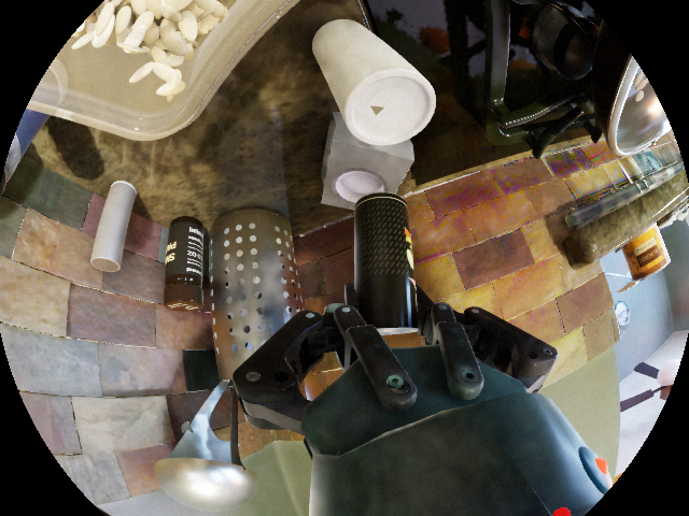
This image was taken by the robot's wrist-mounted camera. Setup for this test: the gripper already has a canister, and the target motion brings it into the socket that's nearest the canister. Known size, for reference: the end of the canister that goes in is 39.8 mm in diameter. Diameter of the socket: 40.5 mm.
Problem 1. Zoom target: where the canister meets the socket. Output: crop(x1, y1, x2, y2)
crop(220, 70, 510, 360)
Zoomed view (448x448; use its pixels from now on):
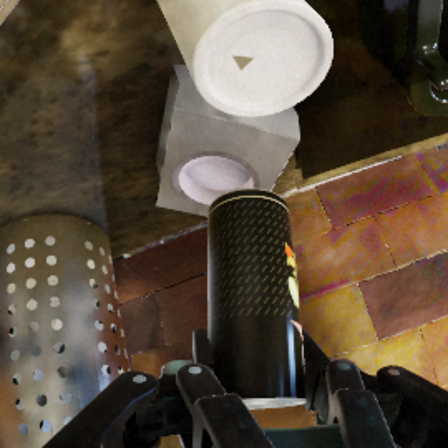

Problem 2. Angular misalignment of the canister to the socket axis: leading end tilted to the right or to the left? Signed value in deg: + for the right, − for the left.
-7.0

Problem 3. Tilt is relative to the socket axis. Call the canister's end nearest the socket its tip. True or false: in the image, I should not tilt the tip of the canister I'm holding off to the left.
True

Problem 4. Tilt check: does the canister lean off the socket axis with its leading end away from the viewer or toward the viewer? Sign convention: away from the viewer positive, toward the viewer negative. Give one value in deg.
-3.9

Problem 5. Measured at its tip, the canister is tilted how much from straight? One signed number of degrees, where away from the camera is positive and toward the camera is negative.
-3.9°

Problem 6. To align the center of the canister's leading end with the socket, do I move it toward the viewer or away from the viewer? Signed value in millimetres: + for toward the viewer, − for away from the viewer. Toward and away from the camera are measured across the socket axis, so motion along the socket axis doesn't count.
-7.0

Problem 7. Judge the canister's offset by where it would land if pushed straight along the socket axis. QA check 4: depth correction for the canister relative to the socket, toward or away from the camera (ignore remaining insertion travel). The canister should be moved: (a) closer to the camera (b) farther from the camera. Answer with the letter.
b

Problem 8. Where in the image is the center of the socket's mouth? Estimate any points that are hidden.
(215, 182)

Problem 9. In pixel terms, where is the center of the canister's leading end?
(248, 211)

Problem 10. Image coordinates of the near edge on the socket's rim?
(216, 156)

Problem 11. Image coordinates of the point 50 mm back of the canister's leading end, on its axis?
(255, 309)

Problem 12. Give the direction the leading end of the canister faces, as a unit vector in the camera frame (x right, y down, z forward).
[0.00, -0.93, 0.37]

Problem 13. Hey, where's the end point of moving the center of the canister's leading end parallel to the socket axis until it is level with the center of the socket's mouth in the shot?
(249, 177)

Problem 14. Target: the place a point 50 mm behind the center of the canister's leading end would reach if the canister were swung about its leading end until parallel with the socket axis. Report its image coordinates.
(241, 305)

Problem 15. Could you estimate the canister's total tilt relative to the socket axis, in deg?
8.0°
